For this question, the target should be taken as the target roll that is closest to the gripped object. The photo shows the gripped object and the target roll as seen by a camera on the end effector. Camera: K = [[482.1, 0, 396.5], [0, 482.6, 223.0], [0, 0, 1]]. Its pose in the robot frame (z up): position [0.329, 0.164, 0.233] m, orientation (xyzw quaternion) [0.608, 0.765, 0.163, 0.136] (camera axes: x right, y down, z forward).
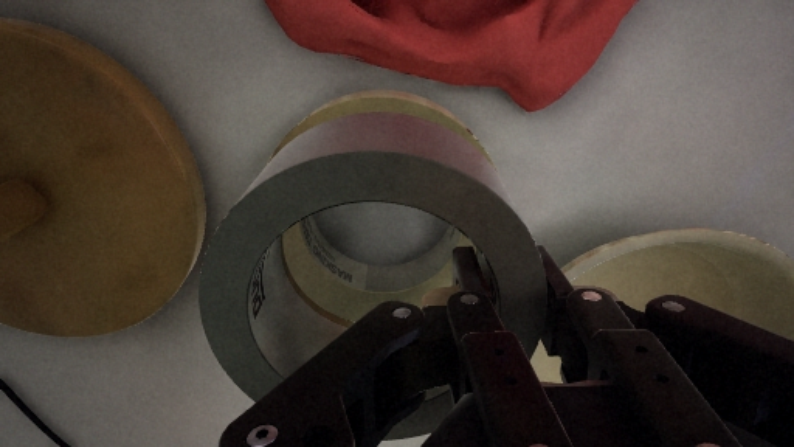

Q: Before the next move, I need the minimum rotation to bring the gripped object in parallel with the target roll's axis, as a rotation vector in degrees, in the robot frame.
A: [1, 0, 0]
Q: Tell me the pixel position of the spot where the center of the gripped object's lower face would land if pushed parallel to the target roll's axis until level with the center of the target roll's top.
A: (383, 210)
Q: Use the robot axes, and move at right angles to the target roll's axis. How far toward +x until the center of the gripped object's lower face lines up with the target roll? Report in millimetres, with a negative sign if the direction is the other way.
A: 7
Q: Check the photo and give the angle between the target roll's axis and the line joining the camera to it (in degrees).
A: 25°
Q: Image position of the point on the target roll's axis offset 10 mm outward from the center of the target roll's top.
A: (380, 232)
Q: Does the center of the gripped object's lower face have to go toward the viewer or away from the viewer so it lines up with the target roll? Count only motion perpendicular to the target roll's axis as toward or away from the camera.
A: away
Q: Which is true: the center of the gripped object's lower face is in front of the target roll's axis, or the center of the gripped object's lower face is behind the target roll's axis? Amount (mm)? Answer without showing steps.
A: in front, 7 mm
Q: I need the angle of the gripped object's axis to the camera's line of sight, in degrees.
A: 27°
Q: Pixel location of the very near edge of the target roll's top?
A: (393, 96)
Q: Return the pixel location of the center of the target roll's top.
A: (381, 223)
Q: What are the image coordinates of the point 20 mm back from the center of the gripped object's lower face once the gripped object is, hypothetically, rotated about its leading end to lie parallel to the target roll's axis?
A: (377, 271)
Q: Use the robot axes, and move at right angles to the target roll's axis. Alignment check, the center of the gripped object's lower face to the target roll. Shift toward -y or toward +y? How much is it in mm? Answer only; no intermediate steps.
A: 0 mm
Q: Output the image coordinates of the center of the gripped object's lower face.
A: (380, 245)
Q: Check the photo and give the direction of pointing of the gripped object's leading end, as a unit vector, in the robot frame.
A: [0.00, -0.01, -1.00]
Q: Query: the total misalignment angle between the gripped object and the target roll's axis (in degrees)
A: 1°
